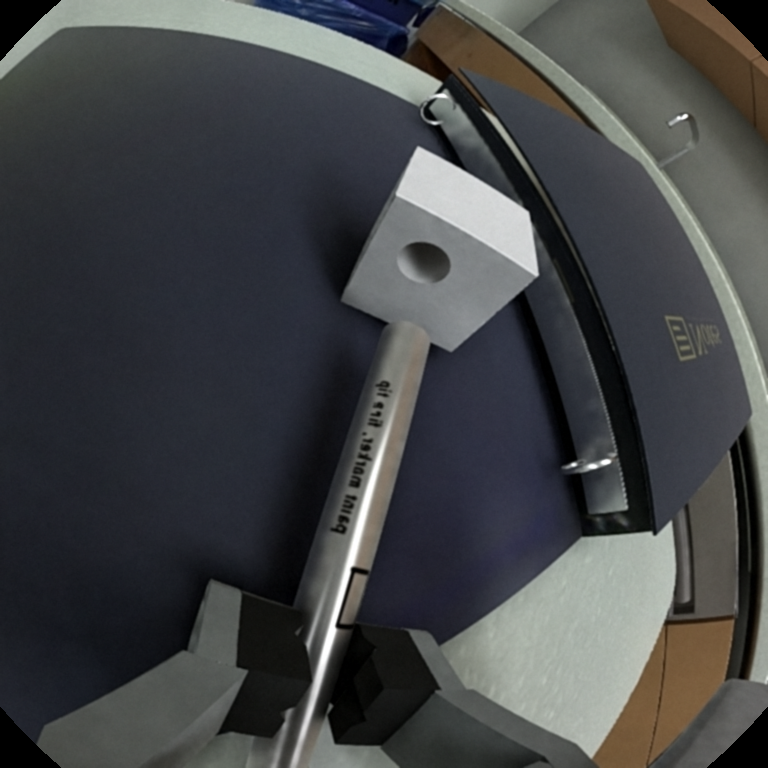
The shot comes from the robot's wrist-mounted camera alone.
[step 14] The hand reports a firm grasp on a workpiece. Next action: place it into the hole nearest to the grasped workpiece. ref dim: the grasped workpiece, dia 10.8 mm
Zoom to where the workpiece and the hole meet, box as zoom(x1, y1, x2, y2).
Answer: zoom(310, 220, 590, 500)
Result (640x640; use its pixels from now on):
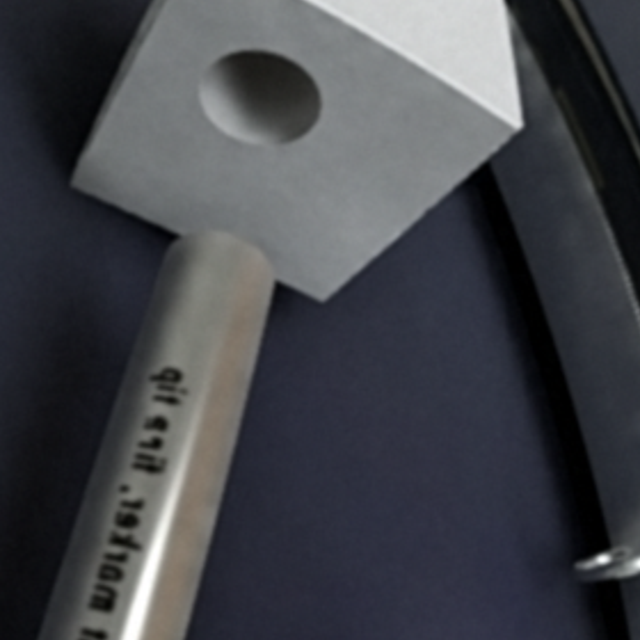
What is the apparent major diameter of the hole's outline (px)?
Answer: 124
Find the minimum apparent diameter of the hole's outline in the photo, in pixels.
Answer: 93
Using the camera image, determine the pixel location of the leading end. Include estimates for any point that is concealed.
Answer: (222, 261)
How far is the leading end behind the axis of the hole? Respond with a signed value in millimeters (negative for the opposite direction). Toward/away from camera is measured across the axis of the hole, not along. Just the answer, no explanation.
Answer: 7
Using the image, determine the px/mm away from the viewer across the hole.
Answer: 7.3
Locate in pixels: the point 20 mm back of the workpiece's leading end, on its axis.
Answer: (169, 443)
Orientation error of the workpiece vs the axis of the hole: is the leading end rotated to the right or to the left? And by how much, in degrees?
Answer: 2° right
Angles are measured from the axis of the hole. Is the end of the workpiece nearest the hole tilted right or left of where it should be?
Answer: right
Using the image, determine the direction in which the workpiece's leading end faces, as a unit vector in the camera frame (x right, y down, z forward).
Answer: [0.26, -0.84, 0.48]
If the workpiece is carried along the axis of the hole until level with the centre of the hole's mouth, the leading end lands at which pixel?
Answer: (248, 150)
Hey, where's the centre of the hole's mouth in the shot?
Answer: (260, 99)
